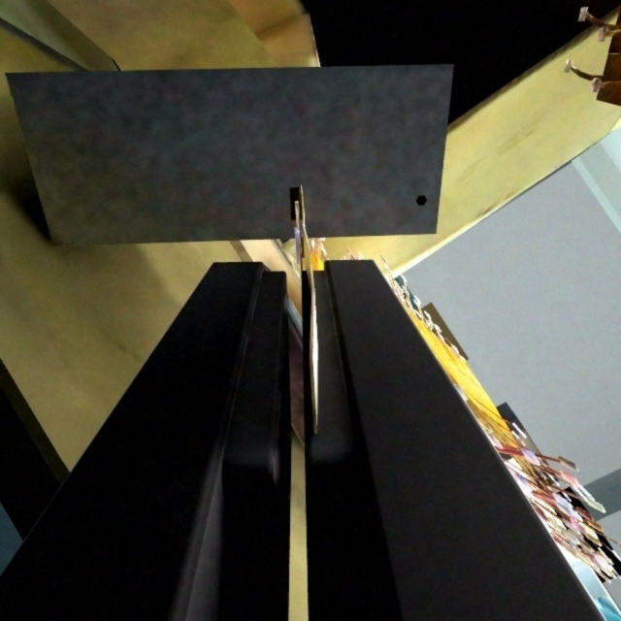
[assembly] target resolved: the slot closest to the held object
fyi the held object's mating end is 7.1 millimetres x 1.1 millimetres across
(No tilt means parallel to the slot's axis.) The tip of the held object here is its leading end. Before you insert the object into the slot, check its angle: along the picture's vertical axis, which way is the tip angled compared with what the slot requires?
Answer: Down
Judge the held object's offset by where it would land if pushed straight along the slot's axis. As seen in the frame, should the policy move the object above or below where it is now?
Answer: Above
